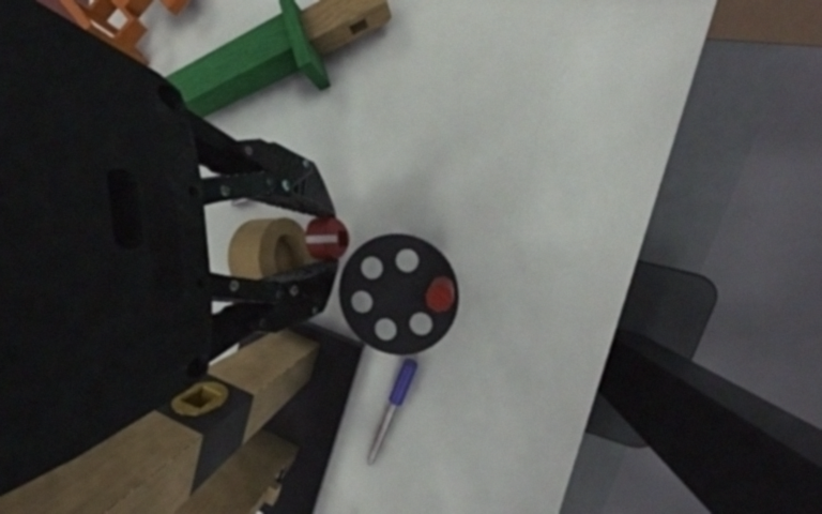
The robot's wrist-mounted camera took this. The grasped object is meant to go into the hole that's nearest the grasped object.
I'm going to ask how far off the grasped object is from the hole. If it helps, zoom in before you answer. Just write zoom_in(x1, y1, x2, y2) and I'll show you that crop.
zoom_in(230, 180, 380, 330)
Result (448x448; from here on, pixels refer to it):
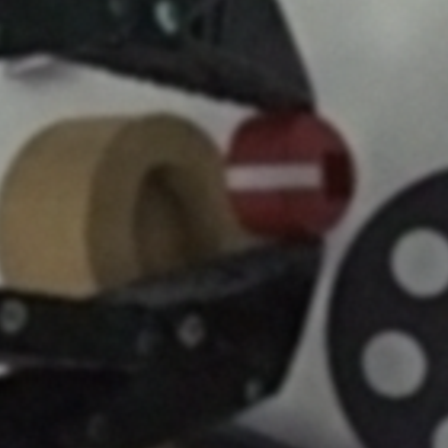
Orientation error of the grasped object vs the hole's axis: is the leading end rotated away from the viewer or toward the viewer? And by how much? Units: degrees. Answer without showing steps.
Away, 8°
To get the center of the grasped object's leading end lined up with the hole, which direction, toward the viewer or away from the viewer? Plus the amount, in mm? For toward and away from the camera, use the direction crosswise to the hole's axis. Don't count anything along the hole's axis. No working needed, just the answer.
Away, 2 mm
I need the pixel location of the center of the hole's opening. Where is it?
[179, 231]
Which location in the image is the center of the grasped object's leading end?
[264, 177]
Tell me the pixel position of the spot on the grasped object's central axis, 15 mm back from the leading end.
[313, 175]
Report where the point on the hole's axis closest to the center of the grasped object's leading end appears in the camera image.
[270, 229]
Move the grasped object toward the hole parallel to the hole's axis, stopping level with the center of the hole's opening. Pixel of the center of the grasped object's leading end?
[172, 180]
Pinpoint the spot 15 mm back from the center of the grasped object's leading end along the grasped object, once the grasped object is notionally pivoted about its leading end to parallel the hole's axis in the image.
[317, 175]
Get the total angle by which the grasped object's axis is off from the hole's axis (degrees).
8°
